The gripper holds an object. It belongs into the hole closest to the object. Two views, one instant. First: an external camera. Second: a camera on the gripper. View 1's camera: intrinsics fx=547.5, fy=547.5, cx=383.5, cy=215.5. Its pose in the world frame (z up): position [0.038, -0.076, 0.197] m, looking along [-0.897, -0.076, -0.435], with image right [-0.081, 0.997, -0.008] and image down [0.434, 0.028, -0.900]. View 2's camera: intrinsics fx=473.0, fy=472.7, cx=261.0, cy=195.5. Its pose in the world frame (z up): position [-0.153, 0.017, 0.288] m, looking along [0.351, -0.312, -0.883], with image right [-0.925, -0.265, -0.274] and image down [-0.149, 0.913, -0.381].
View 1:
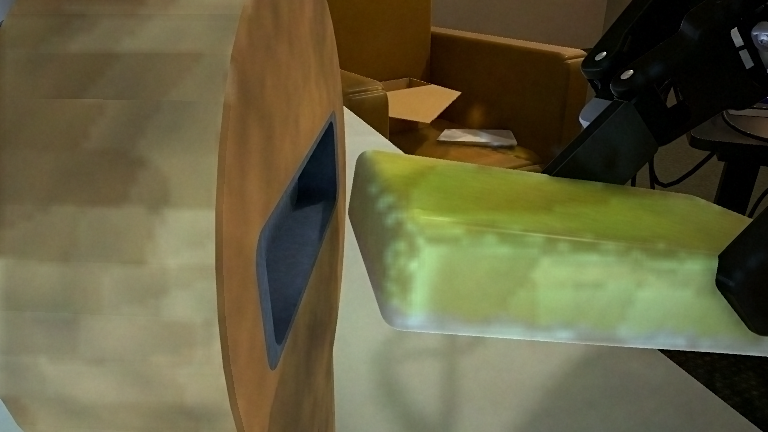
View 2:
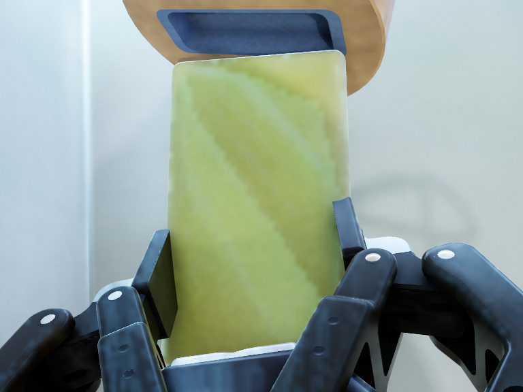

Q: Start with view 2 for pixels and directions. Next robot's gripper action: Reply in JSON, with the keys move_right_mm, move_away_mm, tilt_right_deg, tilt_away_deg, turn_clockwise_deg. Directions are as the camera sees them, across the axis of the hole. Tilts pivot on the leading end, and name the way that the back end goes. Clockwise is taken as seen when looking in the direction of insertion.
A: {"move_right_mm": -8.0, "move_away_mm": -1.1, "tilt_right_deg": -17, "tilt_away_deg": -4, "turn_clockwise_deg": -9}
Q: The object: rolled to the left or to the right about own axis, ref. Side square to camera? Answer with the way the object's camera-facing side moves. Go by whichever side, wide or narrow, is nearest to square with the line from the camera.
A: Left
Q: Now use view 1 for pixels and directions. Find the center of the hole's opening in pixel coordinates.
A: (310, 212)
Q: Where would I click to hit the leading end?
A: (365, 220)
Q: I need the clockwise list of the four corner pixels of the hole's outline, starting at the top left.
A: (333, 116), (337, 197), (277, 356), (262, 239)
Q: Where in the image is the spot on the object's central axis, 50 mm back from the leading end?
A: (556, 241)
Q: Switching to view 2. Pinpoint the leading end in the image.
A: (259, 65)
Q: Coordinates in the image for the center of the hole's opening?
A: (248, 34)
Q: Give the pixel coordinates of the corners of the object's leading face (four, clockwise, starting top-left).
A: (172, 59), (342, 45), (341, 71), (189, 82)
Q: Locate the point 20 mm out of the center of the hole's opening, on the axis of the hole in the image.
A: (235, 75)
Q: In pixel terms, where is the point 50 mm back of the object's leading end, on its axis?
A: (259, 187)
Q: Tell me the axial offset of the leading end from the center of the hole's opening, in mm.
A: 11 mm
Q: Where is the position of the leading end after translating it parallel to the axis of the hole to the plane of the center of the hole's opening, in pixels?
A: (267, 42)
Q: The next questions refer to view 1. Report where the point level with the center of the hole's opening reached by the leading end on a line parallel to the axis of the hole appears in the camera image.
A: (317, 218)
